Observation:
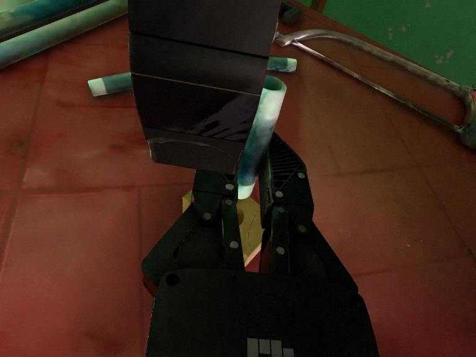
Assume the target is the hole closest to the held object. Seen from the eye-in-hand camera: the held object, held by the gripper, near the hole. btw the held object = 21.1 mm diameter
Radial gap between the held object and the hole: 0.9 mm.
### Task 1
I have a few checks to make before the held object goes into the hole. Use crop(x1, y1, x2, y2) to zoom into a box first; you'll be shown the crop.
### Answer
crop(160, 100, 310, 250)
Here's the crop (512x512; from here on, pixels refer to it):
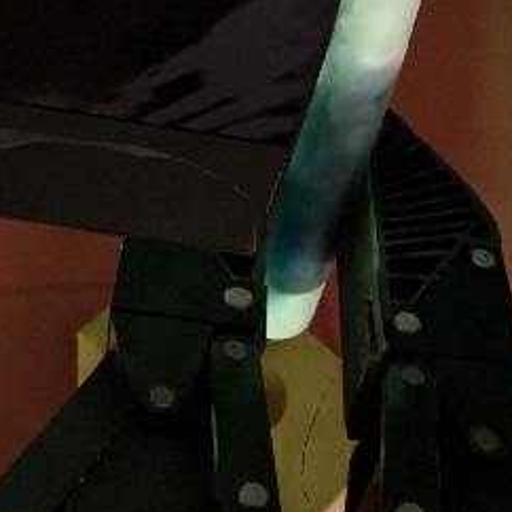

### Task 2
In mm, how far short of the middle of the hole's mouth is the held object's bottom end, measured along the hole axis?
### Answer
33.7 mm

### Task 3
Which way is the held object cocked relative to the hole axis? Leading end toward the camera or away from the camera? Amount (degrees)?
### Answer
toward, 10 deg

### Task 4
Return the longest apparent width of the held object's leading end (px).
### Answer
85 px

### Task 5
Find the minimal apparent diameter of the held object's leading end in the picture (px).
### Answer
63 px

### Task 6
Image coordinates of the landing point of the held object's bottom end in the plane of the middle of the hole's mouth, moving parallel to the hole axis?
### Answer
[249, 374]

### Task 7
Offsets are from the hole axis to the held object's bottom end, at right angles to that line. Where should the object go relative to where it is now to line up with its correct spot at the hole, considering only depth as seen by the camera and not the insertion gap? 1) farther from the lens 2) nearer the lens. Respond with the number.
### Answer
2

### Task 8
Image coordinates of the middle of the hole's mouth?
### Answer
[243, 395]

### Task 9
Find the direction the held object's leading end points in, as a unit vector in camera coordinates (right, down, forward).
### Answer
[-0.18, 0.68, 0.71]

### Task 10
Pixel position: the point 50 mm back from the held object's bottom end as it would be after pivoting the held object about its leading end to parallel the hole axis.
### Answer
[312, 172]
